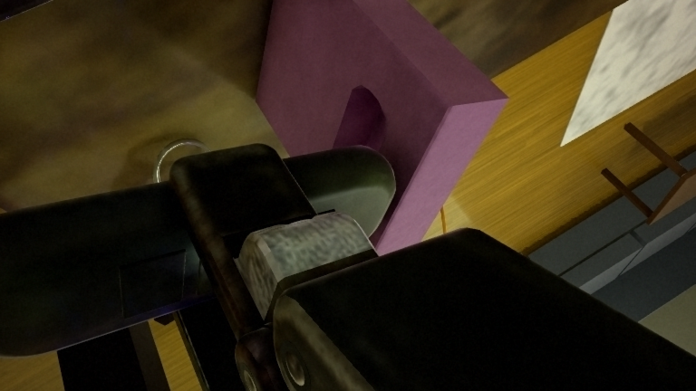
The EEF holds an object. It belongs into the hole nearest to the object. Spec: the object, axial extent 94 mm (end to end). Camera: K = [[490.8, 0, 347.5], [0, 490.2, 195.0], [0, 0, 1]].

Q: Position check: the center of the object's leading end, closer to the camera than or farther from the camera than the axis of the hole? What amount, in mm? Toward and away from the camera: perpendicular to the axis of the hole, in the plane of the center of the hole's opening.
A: 11.6 mm closer
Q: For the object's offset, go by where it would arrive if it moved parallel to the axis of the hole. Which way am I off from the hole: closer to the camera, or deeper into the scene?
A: Closer to the camera.
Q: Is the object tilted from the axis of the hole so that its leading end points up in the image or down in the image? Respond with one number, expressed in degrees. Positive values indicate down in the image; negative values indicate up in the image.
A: -1
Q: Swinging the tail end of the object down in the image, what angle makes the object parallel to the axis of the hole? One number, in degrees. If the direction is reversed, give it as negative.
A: -1
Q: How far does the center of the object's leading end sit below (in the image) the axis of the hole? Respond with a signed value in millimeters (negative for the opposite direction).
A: 13.3
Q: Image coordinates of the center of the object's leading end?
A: (381, 195)
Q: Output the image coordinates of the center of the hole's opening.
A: (352, 153)
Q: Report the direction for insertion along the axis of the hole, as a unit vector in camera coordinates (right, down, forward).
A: [0.83, -0.19, 0.52]
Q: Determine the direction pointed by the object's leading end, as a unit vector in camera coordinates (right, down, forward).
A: [0.82, -0.21, 0.53]
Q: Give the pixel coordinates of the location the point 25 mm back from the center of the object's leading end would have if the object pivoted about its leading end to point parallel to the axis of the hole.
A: (300, 215)
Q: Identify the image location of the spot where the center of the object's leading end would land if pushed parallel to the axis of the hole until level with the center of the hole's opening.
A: (384, 194)
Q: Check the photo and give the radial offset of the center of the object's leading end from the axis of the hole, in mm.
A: 17.6
